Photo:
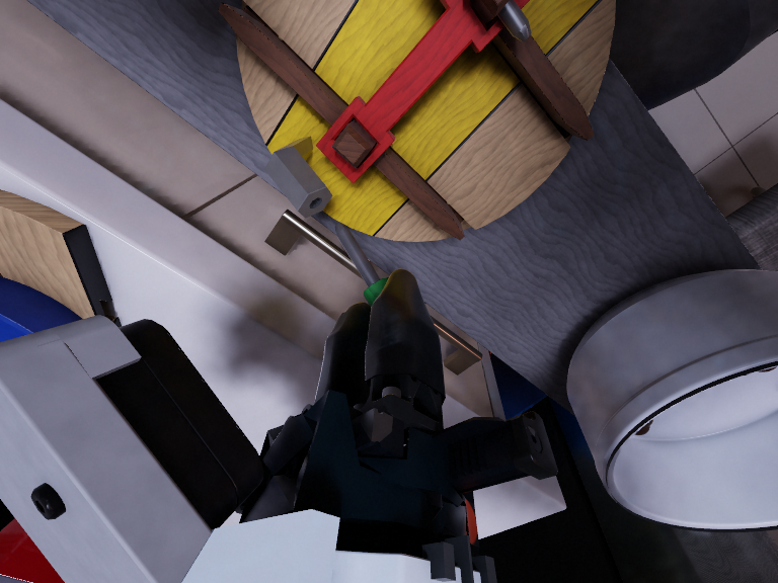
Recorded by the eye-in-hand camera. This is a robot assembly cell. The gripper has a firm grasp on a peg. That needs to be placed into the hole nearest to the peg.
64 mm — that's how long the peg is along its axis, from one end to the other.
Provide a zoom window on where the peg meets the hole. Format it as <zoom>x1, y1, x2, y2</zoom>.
<zoom>290, 150, 400, 260</zoom>
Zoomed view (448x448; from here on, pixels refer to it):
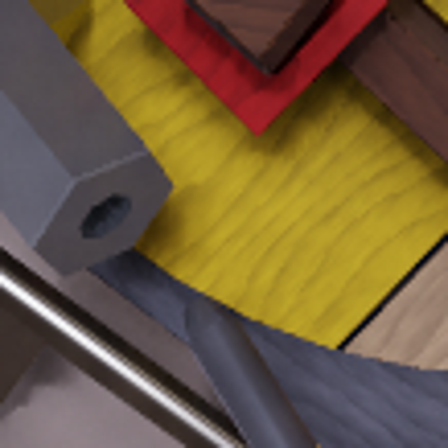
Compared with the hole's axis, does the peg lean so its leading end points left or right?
right
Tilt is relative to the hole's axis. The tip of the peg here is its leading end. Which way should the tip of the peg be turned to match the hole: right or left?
Left
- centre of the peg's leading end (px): (195, 305)
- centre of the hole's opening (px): (105, 217)
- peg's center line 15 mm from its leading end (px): (254, 399)
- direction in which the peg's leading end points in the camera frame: [-0.53, -0.83, 0.18]
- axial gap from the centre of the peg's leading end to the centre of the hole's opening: 17 mm
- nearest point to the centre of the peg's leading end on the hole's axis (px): (183, 313)
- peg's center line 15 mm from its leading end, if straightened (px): (265, 392)
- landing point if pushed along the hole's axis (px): (117, 209)
